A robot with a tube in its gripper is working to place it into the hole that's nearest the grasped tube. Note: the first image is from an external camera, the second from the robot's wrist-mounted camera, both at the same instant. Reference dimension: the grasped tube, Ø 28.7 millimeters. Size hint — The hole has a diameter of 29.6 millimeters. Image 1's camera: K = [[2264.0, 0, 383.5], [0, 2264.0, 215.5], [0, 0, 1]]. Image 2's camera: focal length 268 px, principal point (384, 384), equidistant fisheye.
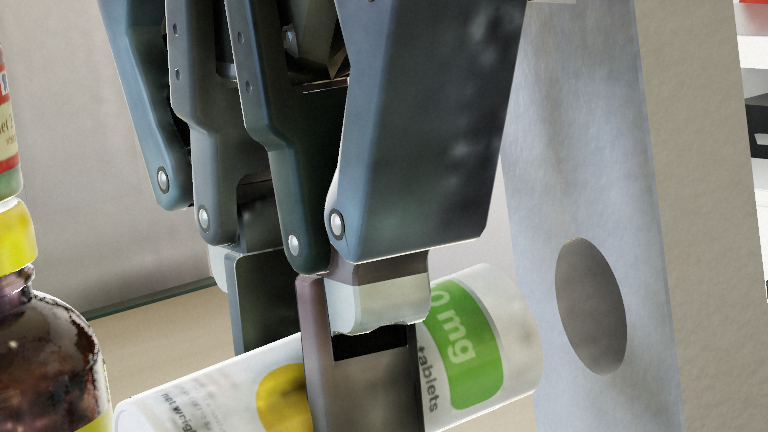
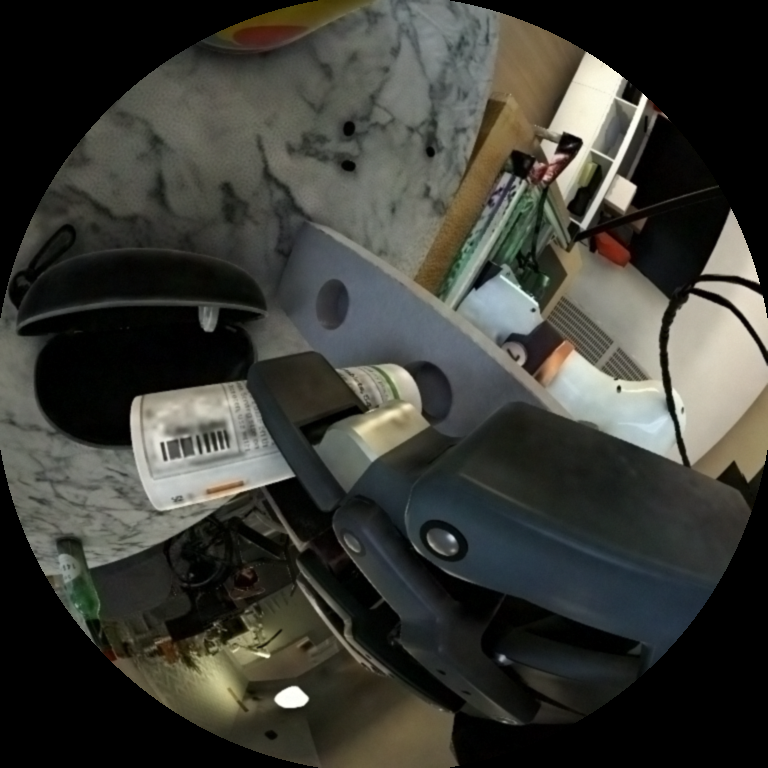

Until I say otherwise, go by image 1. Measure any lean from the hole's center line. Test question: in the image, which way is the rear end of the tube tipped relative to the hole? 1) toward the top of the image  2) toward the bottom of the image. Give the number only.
2
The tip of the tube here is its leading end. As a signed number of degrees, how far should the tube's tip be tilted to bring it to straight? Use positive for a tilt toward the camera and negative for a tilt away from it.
+3°
